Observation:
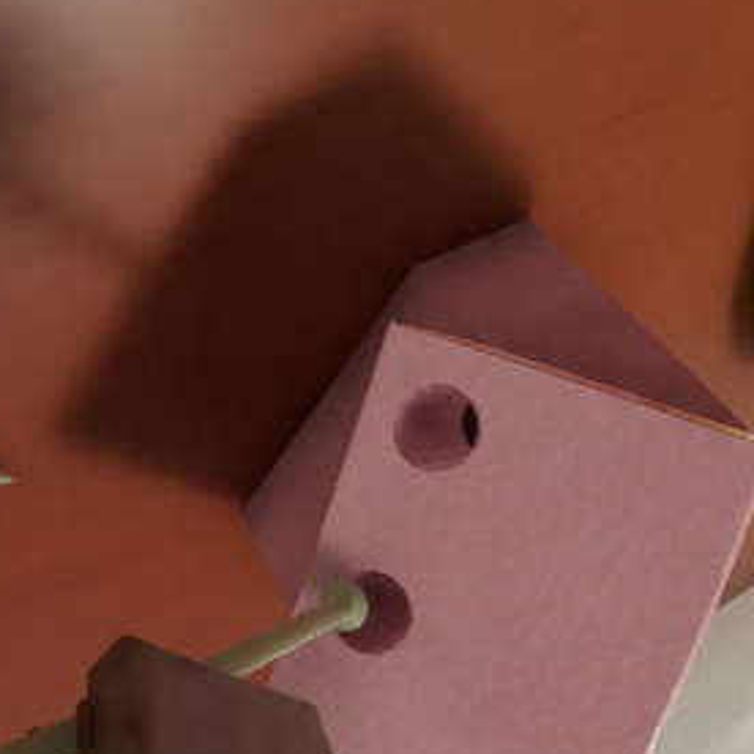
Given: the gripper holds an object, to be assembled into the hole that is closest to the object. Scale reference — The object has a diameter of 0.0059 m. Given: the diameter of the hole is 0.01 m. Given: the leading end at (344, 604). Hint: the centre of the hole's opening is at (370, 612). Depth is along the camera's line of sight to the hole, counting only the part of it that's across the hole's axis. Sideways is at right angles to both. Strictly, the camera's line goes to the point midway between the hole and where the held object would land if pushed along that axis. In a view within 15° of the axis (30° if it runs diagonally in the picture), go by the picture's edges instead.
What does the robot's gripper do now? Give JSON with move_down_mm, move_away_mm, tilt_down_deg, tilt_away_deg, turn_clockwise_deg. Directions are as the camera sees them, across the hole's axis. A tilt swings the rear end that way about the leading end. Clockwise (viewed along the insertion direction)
{"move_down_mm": 2.2, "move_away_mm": -2.0, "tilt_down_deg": -1, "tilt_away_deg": -1, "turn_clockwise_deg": 0}
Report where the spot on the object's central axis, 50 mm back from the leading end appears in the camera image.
(57, 744)
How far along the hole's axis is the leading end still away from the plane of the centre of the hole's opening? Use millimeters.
1 mm
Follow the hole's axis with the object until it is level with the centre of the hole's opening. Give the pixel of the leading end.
(347, 603)
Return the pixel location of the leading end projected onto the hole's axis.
(367, 614)
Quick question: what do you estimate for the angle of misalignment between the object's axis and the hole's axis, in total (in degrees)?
1.2°
